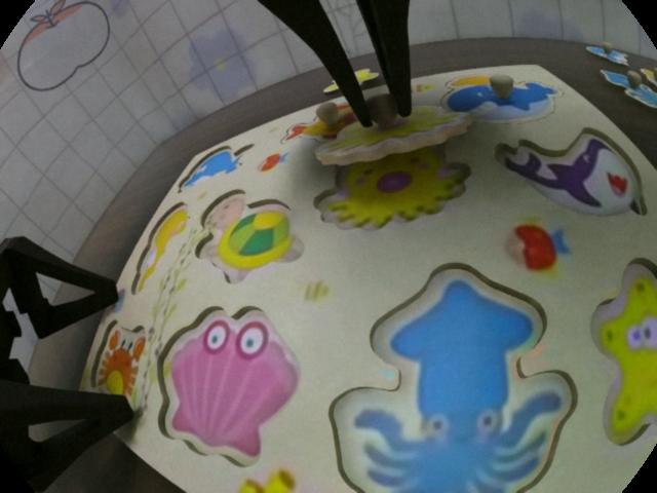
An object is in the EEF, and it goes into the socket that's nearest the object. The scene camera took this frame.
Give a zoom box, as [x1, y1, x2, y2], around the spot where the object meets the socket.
[240, 0, 520, 280]
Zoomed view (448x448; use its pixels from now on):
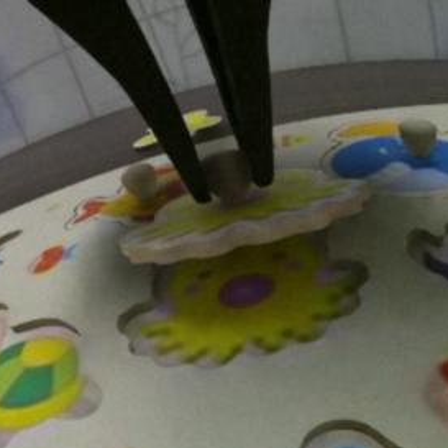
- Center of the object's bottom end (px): (242, 212)
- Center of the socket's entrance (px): (237, 279)
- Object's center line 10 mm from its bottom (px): (231, 174)
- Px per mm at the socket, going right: 4.1
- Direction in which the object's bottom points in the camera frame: [0.35, 0.76, 0.55]
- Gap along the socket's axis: 11 mm
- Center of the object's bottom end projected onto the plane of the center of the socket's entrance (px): (252, 249)
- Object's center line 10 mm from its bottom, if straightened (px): (232, 177)
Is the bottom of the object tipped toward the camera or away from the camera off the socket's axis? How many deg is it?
14 degrees toward
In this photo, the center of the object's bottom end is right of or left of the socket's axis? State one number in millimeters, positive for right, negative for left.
+6
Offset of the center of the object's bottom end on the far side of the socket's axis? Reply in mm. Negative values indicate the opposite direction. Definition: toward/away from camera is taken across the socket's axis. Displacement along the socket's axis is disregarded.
+11
